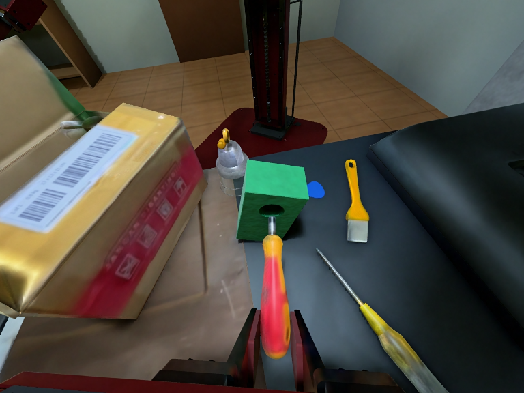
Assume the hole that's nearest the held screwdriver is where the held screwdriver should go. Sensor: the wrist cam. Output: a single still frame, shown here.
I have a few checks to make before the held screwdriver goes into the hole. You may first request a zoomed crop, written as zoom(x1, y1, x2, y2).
zoom(220, 190, 340, 310)
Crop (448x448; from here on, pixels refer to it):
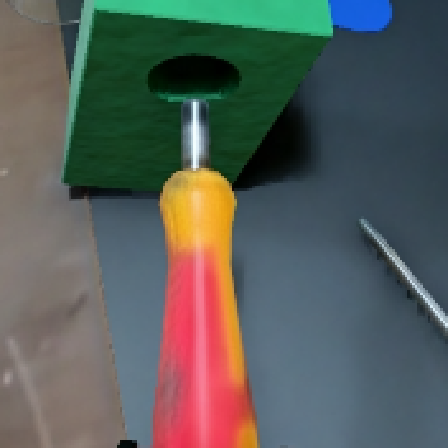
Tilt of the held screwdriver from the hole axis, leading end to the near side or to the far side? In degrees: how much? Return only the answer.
Near side, 12.6°
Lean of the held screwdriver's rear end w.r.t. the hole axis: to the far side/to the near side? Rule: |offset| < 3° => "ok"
Far side
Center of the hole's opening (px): (193, 81)
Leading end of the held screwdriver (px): (194, 102)
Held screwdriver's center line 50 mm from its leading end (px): (201, 341)
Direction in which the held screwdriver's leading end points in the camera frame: [-0.01, -0.92, 0.39]
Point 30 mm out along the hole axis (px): (196, 202)
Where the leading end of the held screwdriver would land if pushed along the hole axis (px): (193, 76)
